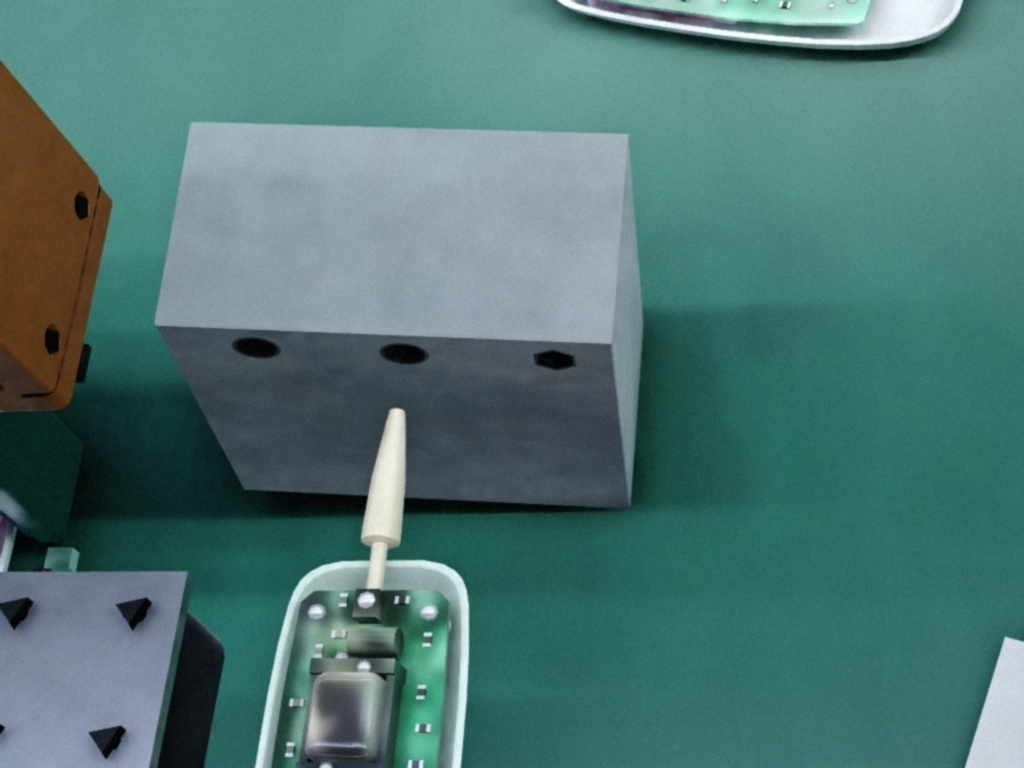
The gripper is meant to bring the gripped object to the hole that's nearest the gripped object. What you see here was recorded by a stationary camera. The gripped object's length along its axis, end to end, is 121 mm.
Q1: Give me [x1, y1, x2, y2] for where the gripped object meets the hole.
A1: [240, 290, 550, 600]
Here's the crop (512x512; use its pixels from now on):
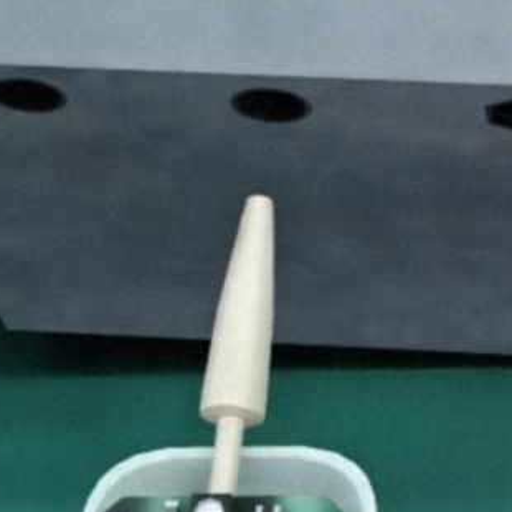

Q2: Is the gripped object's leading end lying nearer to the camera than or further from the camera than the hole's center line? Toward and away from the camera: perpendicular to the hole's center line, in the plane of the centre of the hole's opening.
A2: further

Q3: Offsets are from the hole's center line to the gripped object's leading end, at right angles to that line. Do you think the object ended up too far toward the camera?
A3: No

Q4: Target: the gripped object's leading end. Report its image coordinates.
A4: (260, 200)

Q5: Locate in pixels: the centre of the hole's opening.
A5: (271, 105)

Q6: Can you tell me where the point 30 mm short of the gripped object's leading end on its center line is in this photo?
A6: (225, 466)

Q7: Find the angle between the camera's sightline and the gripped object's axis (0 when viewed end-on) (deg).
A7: 66°

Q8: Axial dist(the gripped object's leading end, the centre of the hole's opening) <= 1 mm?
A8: no

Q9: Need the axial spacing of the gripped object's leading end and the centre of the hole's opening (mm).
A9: 10.3 mm

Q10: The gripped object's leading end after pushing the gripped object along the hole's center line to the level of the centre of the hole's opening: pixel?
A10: (270, 113)
